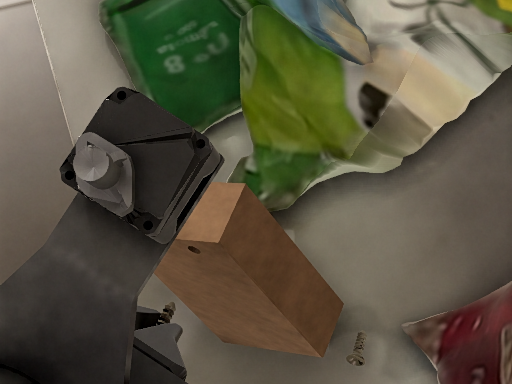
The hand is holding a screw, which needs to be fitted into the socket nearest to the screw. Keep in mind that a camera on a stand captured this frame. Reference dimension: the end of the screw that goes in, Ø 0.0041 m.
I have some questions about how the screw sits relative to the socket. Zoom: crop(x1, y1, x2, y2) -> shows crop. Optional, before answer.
crop(130, 220, 250, 340)
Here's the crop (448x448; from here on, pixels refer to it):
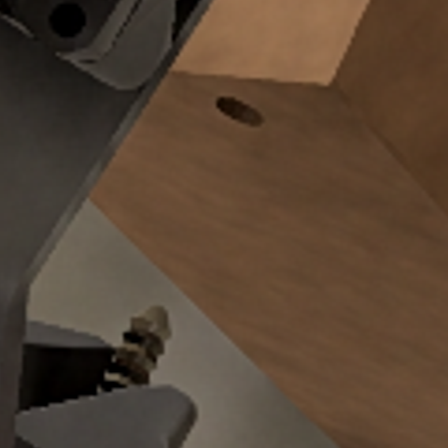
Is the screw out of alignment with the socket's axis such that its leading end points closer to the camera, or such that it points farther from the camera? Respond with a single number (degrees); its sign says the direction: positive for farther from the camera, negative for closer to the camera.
-3
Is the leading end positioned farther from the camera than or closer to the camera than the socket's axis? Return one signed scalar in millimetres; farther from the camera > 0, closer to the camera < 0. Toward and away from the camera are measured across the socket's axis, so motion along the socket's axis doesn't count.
-3.9
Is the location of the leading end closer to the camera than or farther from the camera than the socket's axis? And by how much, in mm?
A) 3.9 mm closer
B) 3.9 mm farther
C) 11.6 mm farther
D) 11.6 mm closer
A
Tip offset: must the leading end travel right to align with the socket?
No
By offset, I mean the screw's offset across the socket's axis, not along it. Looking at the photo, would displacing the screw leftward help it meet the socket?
Yes
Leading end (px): (160, 308)
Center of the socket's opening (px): (239, 111)
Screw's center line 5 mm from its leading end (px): (137, 356)
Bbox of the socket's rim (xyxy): [215, 97, 263, 125]
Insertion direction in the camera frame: [0.37, -0.82, 0.44]
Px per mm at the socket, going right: 10.6
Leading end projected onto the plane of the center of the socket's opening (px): (256, 102)
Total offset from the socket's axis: 4.0 mm
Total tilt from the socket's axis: 3°
